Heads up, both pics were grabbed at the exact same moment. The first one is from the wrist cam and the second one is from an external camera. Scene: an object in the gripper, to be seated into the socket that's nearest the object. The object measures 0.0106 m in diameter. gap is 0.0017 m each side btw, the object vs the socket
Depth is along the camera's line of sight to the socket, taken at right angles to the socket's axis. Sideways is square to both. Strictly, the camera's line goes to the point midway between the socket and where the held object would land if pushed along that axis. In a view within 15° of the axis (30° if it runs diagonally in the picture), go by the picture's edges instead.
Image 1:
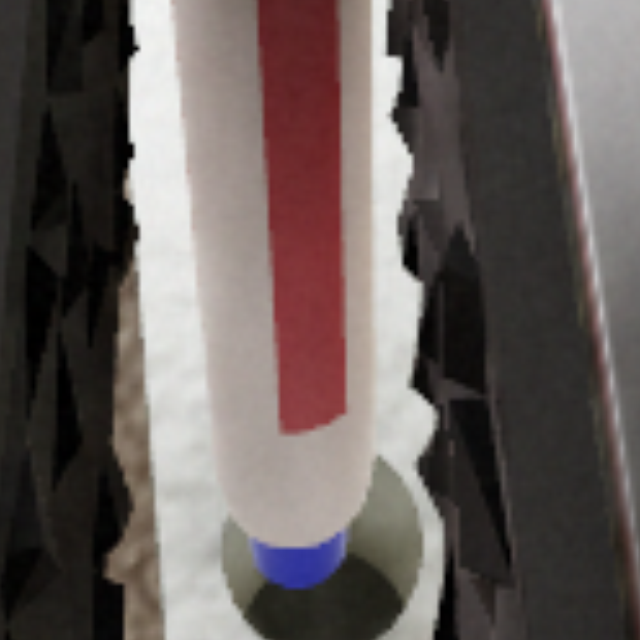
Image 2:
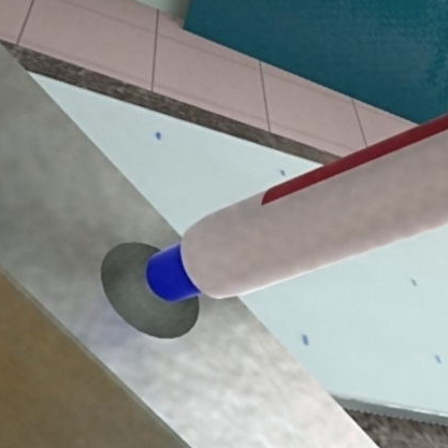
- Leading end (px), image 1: [299, 546]
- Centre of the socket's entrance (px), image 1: [322, 543]
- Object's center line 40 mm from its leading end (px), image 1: [280, 152]
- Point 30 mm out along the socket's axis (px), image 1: [317, 381]
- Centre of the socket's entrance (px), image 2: [152, 289]
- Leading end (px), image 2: [163, 278]
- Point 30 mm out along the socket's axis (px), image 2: [305, 162]
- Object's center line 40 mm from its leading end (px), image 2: [428, 178]
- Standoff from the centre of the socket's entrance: 1.1 mm
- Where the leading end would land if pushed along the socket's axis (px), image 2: [158, 282]
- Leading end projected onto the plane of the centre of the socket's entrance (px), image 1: [299, 550]
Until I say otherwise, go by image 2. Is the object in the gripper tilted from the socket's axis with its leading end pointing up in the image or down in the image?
Up
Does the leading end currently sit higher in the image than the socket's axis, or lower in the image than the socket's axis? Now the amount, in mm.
Higher, 0.2 mm
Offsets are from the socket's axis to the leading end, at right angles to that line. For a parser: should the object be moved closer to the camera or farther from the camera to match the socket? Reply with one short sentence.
It should be moved closer to the camera.
